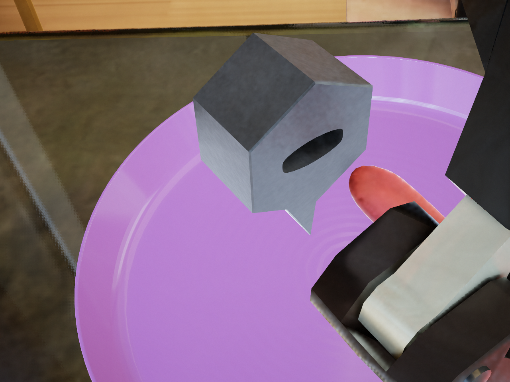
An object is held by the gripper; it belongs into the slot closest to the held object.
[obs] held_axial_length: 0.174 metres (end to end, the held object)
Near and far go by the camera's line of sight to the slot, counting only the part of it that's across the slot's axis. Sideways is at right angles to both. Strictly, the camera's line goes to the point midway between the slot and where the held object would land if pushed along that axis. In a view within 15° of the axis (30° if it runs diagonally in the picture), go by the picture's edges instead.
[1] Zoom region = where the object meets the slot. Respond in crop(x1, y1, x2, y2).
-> crop(200, 50, 400, 250)
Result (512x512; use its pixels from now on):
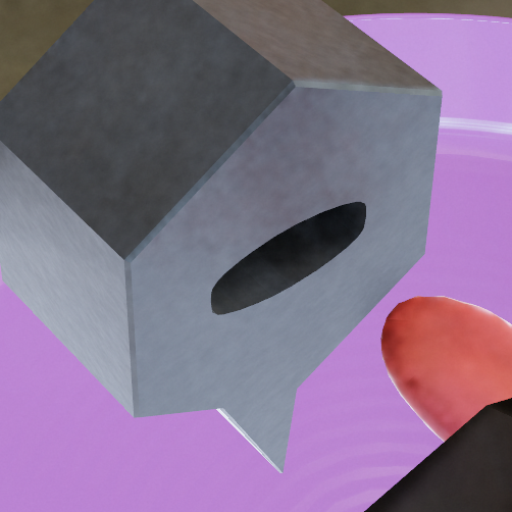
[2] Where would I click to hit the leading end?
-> [399, 304]
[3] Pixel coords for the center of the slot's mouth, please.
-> [290, 258]
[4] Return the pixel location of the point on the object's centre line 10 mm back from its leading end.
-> [451, 355]
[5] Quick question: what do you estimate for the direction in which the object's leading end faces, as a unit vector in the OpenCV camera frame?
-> [-0.58, -0.65, 0.48]
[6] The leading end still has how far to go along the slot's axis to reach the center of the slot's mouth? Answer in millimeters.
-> 9 mm
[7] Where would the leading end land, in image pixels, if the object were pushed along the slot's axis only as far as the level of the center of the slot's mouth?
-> [355, 266]
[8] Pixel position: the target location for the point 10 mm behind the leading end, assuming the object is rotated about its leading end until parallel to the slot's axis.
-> [452, 350]
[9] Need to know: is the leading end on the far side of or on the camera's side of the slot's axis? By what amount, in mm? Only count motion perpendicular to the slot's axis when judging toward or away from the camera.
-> Far side, 13 mm
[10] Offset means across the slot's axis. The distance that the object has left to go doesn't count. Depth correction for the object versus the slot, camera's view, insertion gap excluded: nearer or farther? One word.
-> nearer
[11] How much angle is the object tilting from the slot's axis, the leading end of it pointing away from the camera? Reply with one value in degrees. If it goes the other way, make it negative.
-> -5
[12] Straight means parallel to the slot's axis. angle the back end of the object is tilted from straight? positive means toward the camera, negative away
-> -5°
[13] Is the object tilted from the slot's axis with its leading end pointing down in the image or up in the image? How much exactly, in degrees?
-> Up, 3°
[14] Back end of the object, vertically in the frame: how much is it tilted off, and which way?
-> 3°, down
